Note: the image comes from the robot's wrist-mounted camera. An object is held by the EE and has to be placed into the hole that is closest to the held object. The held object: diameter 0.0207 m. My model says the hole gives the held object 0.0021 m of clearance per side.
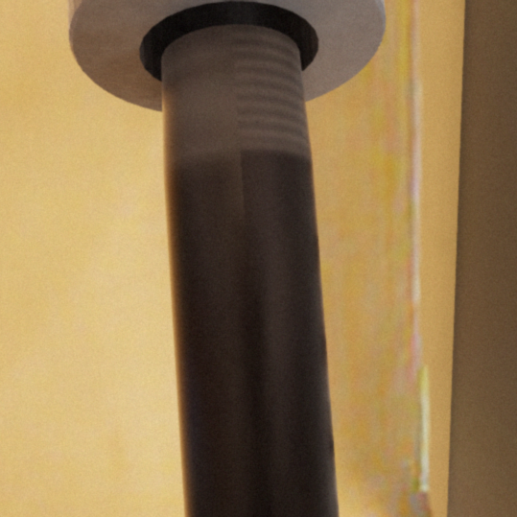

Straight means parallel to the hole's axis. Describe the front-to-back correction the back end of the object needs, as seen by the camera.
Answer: Leaning toward the camera
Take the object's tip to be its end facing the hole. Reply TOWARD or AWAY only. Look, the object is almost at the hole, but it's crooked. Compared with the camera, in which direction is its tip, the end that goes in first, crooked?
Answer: TOWARD
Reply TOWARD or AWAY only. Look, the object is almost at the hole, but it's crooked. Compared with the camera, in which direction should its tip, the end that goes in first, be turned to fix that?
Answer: AWAY
